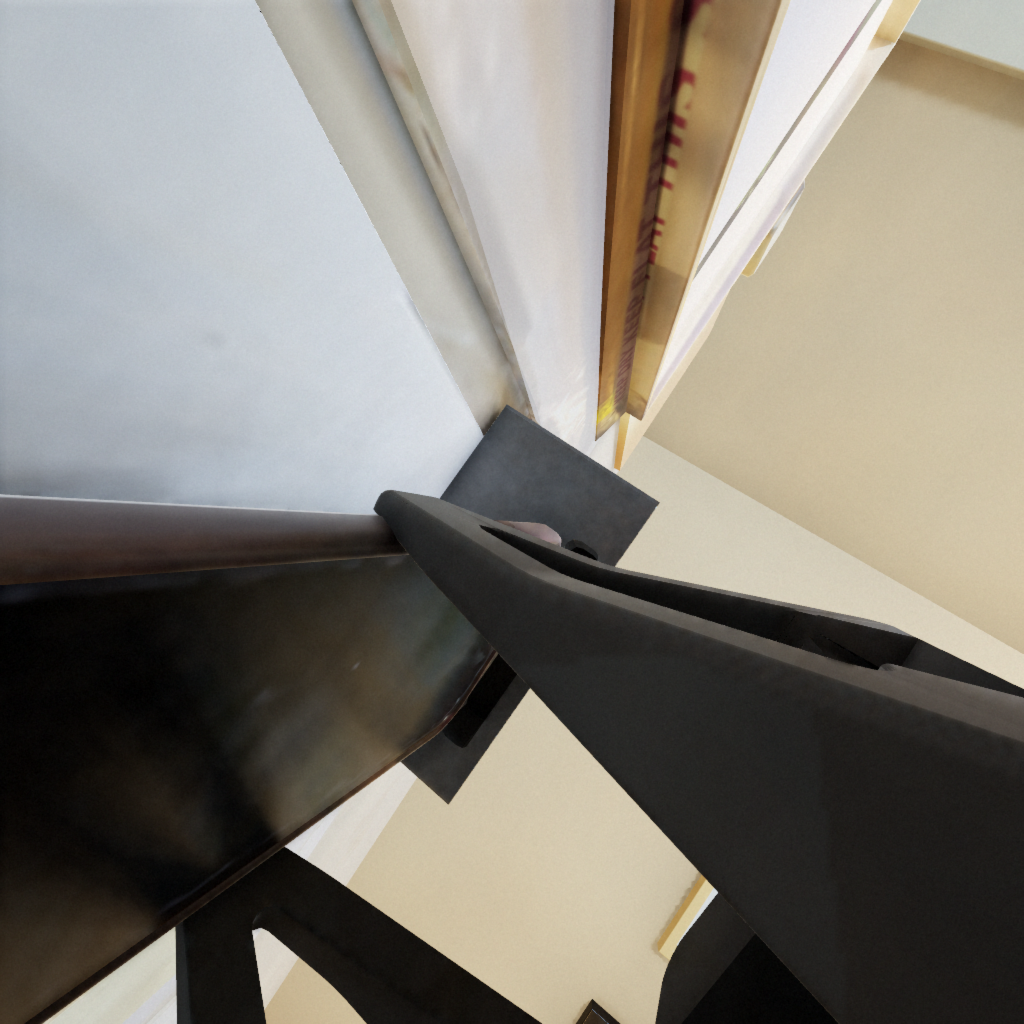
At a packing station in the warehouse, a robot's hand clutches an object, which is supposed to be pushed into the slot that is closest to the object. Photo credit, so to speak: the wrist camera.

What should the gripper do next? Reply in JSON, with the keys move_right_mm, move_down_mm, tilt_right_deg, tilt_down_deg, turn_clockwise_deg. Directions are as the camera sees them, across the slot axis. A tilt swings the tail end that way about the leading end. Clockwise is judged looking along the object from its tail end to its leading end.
{"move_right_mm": 5.5, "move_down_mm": 5.0, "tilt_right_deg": 13, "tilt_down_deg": -6, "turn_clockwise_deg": 0}
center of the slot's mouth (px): (518, 641)
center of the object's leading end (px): (498, 627)
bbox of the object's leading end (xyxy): [444, 541, 557, 708]
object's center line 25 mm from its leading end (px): (459, 644)
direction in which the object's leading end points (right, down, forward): [0.38, 0.04, 0.92]
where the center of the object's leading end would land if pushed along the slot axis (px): (501, 625)
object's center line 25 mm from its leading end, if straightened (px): (479, 635)
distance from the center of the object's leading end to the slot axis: 7 mm
